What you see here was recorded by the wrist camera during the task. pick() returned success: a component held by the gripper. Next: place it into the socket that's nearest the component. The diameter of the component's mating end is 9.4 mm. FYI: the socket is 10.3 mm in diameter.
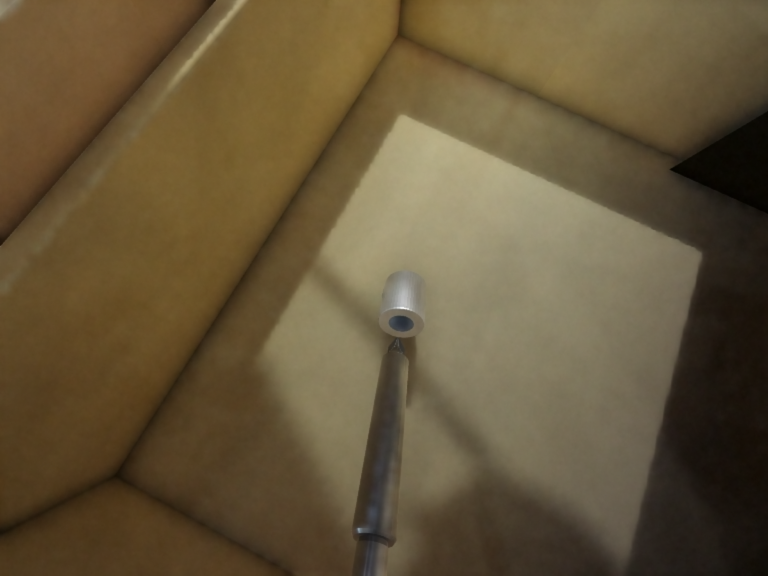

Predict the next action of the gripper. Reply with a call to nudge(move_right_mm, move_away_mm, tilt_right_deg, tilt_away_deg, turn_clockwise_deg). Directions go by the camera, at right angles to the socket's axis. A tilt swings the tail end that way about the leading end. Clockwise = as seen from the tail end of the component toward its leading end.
nudge(0.6, 1.6, 0, 11, 0)
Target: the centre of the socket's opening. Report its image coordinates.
[401, 323]
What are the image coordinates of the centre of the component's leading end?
[397, 338]
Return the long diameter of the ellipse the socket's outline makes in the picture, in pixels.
25 px
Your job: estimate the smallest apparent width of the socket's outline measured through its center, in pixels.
16 px
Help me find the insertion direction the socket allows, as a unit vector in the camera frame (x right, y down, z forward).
[0.14, -0.69, 0.71]
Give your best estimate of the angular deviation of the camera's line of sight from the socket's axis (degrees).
51°
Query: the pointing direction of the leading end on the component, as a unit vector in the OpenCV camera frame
[0.13, -0.55, 0.83]
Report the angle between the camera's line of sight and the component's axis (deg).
44°
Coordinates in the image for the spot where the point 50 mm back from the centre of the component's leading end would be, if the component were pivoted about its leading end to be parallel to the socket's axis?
[377, 501]
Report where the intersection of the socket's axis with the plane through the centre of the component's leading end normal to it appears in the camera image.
[399, 340]
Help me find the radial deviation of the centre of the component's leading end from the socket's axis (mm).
1.7 mm
